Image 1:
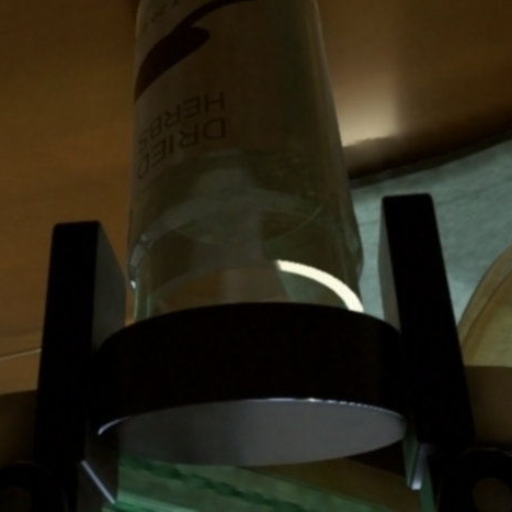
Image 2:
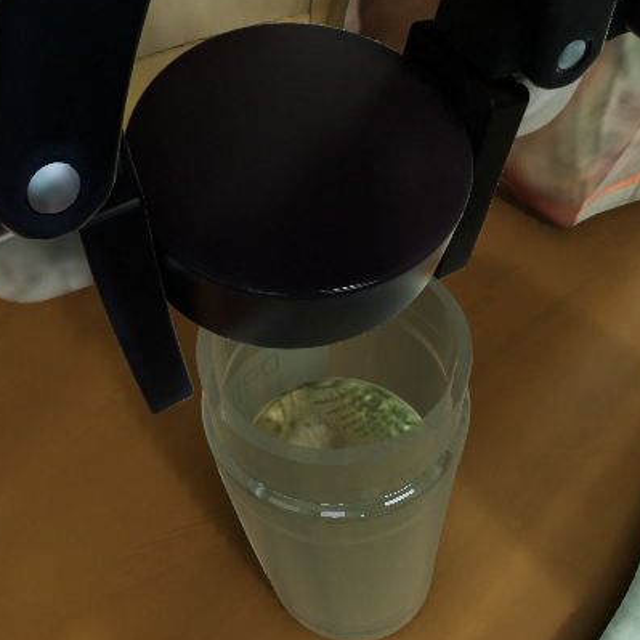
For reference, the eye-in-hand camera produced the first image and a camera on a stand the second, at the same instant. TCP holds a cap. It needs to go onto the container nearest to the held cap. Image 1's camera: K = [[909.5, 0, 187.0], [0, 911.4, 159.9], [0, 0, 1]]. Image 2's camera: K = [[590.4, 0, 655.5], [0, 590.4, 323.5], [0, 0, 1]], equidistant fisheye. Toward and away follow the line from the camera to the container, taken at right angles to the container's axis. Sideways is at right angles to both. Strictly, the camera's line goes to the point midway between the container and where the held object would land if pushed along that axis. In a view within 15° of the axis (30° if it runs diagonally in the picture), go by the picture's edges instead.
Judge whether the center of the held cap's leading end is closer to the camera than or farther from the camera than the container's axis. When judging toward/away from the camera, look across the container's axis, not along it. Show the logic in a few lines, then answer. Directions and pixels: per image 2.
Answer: Image 2: leading end at (292, 195), container at (334, 335)
Image 1: leading end at (249, 352), container at (248, 331)
Let g be the gap along the axis, d the offset away from image 2's camera, and s the offset to the right in image 2
s ≈ -5.8 mm
In image 2 it looks 18.1 mm out along the axis: 0.66 g + 0.75 d + 0.04 s = 18.1
In image 1 it looks 3.1 mm out along the axis: 0.83 g - 0.51 d + 0.22 s = 3.1
Solving: g = 13.2 mm, d = 12.9 mm
Final answer: Farther
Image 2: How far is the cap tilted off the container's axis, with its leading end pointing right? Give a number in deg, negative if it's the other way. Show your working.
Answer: Leading end at (292, 195)
10 mm back along its center line: (301, 142)
If it were straight, that would be at (295, 128)
The difference has a component of 7.6 px right
At about 7.94 px/mm, that's 7.6 / 7.94 = 1.0 mm
Its back end leans asin(1.0 / 10) = 6° that way, so its leading end points left
Final answer: -6
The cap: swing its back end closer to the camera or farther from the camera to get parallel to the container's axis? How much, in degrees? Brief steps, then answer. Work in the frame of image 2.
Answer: Leading end at (292, 195)
10 mm back along its center line: (301, 142)
If it were straight, that would be at (295, 128)
The difference has a component of 10.8 px closer to the camera
At about 4.29 px/mm, that's 10.8 / 4.29 = 2.5 mm
Its back end leans asin(2.5 / 10) = 14° that way, so its leading end points farther from the camera
Final answer: Farther, 14°
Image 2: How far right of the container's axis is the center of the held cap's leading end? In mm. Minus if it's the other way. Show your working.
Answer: Leading end at (292, 195), container at (334, 335)
Gap along the axis ≈ 13.1 mm
Pushed straight on, it lands at (292, 269)
Its miss has a component of 40.0 px left
Scale that way ≈ 6.9 px/mm
Offset = 40.0 / 6.9 = 5.8 mm
Final answer: -5.8
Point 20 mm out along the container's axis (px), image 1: (256, 442)
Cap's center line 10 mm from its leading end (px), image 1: (253, 422)
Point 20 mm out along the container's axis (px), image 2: (338, 214)
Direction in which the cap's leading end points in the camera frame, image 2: [-0.55, 0.46, 0.70]
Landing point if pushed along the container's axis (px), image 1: (244, 280)
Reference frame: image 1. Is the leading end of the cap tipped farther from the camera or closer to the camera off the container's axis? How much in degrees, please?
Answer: Closer, 16°
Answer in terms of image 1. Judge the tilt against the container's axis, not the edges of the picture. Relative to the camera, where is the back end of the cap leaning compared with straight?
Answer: Away from the camera
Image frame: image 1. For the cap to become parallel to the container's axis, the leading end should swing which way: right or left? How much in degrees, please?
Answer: Left, 1°
